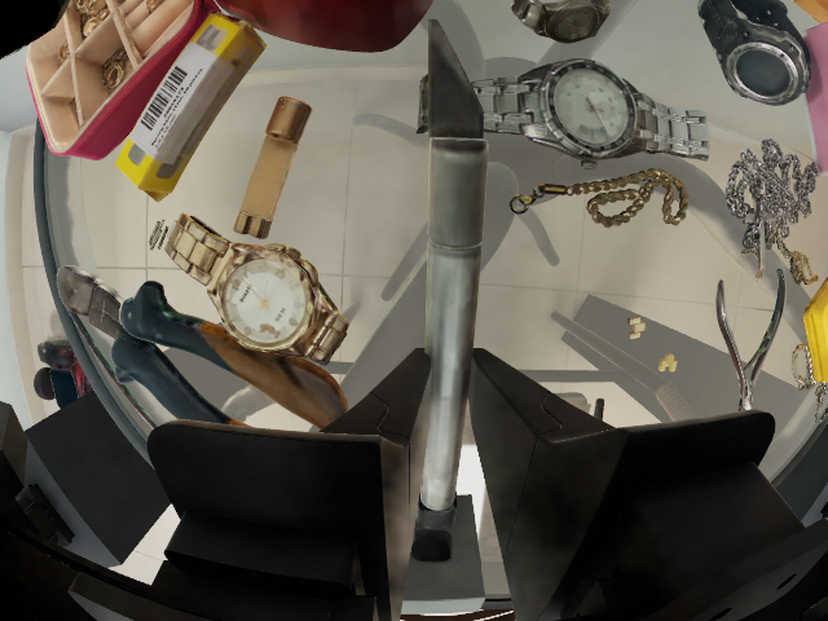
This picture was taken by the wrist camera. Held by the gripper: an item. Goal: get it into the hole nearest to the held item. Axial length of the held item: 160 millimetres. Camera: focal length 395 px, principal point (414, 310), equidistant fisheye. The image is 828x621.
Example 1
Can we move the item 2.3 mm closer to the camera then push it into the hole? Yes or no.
Yes. It's already straight, so go ahead.
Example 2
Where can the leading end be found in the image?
(435, 517)
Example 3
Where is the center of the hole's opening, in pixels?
(431, 545)
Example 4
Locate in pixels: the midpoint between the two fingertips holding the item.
(444, 365)
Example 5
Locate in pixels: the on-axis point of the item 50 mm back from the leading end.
(443, 430)
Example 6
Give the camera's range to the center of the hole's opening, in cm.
18.0 cm
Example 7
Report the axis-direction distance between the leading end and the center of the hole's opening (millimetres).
21.0 mm
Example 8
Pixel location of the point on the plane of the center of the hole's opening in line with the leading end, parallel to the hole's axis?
(432, 540)
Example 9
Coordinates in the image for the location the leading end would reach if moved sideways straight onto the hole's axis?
(434, 521)
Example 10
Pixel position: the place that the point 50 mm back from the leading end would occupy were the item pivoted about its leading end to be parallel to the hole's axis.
(445, 433)
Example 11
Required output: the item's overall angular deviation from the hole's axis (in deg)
1.6°
